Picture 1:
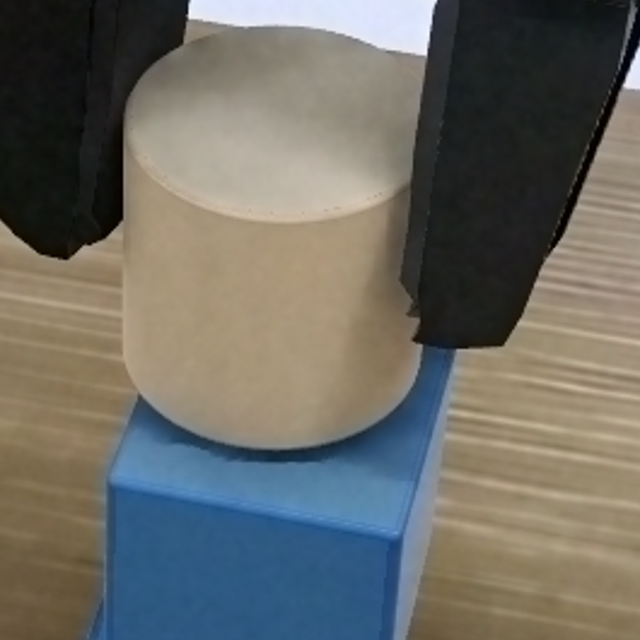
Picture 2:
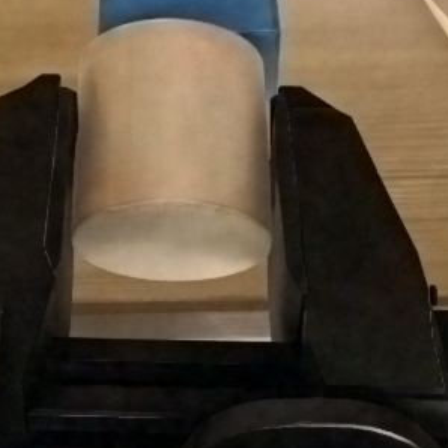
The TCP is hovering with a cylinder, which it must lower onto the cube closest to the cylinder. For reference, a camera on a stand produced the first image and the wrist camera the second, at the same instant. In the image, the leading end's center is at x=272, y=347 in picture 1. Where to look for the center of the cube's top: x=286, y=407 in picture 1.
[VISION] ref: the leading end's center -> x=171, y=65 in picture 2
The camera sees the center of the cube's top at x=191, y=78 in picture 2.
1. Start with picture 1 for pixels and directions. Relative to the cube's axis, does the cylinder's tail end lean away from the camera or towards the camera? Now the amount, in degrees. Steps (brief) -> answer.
Leading end at x=272, y=347
20 mm back along its center line: x=277, y=191
If it were straight, that would be at x=279, y=192
The difference has a component of 1.0 px away from the camera
At about 6.84 px/mm, that's 1.0 / 6.84 = 0.1 mm
Its tail end leans asin(0.1 / 20) = 0° that way
Answer: 0 deg

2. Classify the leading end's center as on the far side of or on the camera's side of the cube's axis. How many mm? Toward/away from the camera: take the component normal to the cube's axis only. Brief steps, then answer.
Picture 1: leading end at x=272, y=347, cube at x=286, y=407
Picture 2: leading end at x=171, y=65, cube at x=191, y=78
Let g be the gap along the axis, d the offset away from picture 1's camera, and s the offset to the right in picture 1
s ≈ -1.7 mm
In picture 1 it looks 5.8 mm out along the axis: 0.72 g + 0.7 d = 5.8
In picture 2 it looks -2.1 mm out along the axis: 0.88 g - 0.47 d - 0.1 s = -2.1
Solving: g = 1.2 mm, d = 7.1 mm
Answer: Far side, 7.1 mm
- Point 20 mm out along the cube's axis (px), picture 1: x=294, y=252
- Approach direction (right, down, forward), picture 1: [-0.04, 0.77, 0.64]
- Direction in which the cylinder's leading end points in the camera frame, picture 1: [-0.03, 0.77, 0.64]
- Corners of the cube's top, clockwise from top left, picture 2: x=95, y=36, x=282, y=32, x=278, y=116, x=111, y=120
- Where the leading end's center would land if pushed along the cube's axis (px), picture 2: x=171, y=58
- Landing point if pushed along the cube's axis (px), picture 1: x=271, y=356

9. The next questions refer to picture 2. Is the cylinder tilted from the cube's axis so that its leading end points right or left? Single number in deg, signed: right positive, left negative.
1
